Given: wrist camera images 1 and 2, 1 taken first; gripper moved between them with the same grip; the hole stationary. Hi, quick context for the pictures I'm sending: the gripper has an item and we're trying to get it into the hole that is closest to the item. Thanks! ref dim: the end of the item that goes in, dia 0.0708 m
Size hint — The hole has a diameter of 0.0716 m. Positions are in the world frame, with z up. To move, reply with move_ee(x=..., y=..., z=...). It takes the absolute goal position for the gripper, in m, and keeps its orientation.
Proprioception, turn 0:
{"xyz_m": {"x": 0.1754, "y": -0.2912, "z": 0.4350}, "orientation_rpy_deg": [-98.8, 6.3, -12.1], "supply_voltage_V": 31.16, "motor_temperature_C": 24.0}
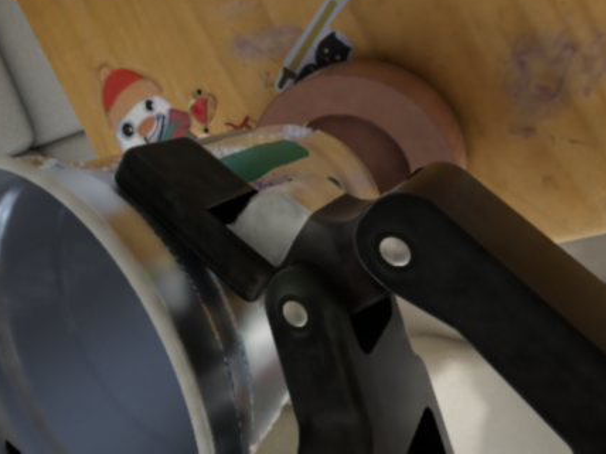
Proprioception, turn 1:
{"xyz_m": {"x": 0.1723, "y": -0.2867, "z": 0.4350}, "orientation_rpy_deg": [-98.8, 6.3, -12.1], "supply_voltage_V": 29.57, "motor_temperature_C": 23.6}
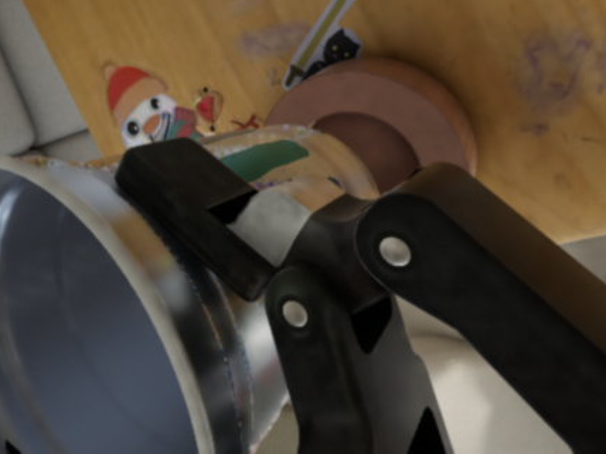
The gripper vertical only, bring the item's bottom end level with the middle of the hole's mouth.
move_ee(x=0.1723, y=-0.2867, z=0.3520)

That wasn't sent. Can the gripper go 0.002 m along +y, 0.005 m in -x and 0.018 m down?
move_ee(x=0.1673, y=-0.2847, z=0.4170)
